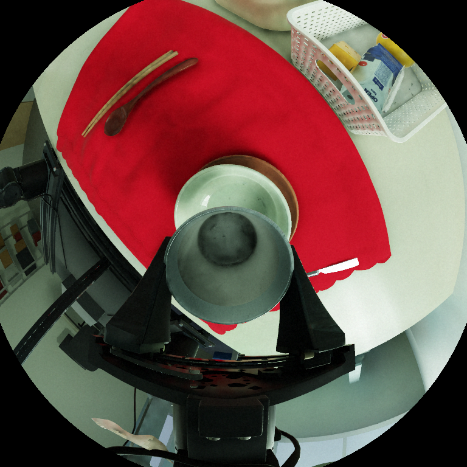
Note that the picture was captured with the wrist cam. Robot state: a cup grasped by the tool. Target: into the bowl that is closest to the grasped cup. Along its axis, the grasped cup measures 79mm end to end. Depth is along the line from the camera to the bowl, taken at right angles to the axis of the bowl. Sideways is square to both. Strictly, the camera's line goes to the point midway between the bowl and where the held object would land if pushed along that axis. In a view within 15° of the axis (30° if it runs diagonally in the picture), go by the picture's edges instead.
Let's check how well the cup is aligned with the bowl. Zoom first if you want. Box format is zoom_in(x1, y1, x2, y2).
zoom_in(110, 80, 350, 320)
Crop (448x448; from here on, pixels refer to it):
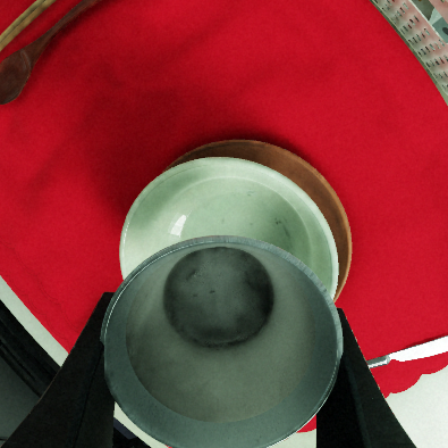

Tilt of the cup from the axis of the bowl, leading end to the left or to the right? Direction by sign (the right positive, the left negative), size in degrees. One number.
-7

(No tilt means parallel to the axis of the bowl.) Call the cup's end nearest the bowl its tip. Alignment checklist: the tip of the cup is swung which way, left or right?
left

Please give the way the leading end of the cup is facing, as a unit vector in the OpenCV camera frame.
[-0.05, -0.22, 0.97]

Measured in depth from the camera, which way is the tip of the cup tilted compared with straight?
Away from the camera

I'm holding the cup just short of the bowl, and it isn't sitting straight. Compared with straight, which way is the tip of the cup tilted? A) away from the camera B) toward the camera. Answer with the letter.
A

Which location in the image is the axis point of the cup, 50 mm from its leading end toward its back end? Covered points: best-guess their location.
(220, 331)

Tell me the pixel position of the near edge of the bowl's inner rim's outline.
(270, 175)

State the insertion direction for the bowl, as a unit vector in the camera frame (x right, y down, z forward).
[0.19, -0.45, 0.87]

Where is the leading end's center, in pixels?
(218, 297)

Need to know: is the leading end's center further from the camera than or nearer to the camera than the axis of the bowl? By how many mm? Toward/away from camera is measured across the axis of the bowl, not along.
Further, 7.2 mm

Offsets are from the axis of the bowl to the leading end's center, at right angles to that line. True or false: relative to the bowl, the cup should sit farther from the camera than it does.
False

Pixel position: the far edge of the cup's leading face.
(198, 343)

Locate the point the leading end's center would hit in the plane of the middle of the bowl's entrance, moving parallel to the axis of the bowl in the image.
(222, 288)

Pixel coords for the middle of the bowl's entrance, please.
(221, 275)

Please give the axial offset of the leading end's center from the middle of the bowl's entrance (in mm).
11.0 mm
